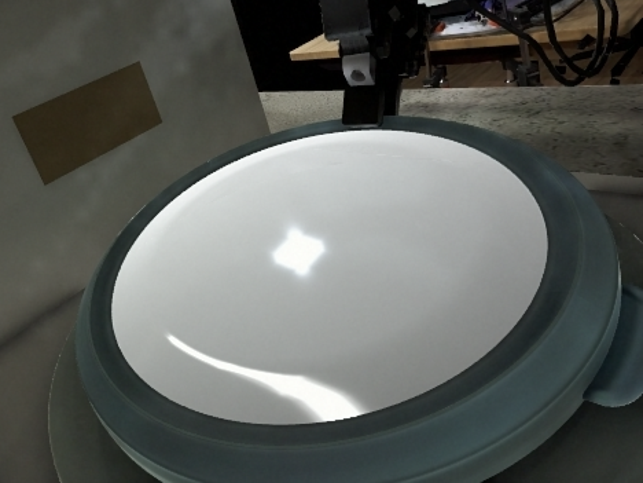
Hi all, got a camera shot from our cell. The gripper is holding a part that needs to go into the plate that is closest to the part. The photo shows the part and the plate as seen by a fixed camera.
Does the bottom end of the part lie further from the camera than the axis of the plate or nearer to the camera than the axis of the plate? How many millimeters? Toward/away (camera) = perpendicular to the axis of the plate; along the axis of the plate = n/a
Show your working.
Lower end at (317,257), plate at (315,284)
Gap along the axis ≈ 20.2 mm
Pushed straight in, it lands at (327,292)
Its miss has a component of 11.4 px nearer to the camera
Scale that way ≈ 1.32 px/mm
Offset = 11.4 / 1.32 = 8.6 mm
So: 8.6 mm nearer
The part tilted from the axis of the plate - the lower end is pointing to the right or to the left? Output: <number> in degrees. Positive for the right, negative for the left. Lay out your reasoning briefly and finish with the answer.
Lower end at (317,257)
10 mm back along its center line: (311,239)
If it were straight, that would be at (311,238)
The difference has a component of 0.5 px to the left
At about 2.27 px/mm, that's 0.5 / 2.27 = 0.2 mm
Its top leans asin(0.2 / 10) = 1° that way, so its lower end points to the right
So: 1
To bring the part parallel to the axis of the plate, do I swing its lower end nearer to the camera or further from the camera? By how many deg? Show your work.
Lower end at (317,257)
10 mm back along its center line: (311,239)
If it were straight, that would be at (311,238)
The difference has a component of 1.2 px nearer to the camera
At about 1.2 px/mm, that's 1.2 / 1.2 = 1.0 mm
Its top leans asin(1.0 / 10) = 6° that way, so its lower end points further from the camera
So: 6° nearer
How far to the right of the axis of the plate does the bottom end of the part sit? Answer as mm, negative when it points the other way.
4.4
